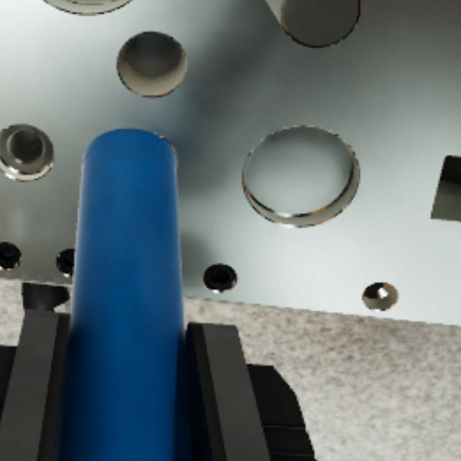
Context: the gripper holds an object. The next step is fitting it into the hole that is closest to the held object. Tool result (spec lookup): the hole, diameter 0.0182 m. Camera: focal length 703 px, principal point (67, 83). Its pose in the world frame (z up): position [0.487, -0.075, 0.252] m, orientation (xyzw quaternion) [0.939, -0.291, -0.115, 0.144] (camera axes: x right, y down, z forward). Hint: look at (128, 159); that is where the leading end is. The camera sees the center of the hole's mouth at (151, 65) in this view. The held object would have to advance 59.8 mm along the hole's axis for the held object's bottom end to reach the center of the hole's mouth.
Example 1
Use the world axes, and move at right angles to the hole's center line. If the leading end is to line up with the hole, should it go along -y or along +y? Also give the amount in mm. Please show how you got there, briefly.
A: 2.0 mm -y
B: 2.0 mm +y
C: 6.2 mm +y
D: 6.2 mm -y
Move right ≈ 3.3 mm, along [0.78, -0.62, 0.00]
Move to the far side ≈ 0.0 mm, along [-0.62, -0.78, 0.00]
y: 3.3 × -0.62 + 0.0 × -0.78 = -2.0 mm
Answer: A
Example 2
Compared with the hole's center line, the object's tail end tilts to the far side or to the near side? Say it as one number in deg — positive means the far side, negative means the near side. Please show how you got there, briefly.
If it were straight, the object would be seen about 26° from end-on
It's seen about 47° from end-on
Its tail end leans 47 - 26 = 21° to the far side, so its leading end points to the near side
Answer: 21
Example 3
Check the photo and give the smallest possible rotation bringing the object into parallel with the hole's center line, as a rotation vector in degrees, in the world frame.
[-19, 10, 0]
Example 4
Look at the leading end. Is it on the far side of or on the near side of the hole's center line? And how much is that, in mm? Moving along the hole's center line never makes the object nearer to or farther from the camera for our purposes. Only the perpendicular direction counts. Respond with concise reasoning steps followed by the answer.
Leading end at (128, 159), hole at (151, 65)
Gap along the axis ≈ 59.8 mm
Pushed straight in, it lands at (139, 63)
Its miss has a component of 0.2 px to the near side
Scale that way ≈ 3.45 px/mm
Offset = 0.2 / 3.45 = 0.1 mm
Answer: near side, 0.1 mm
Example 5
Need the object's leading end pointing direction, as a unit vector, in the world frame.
[0.17, 0.32, -0.93]
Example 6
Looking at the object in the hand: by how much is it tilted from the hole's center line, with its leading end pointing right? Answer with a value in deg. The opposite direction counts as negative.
-4
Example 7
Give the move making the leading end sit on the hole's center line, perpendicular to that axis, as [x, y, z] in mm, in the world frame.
[2.6, -2.1, 0.0]
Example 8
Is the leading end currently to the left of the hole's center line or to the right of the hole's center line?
left
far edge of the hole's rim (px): (148, 96)
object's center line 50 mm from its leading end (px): (125, 417)
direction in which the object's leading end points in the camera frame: [0.08, -0.66, 0.75]
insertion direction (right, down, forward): [0.13, -0.34, 0.93]
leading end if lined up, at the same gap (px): (145, 160)
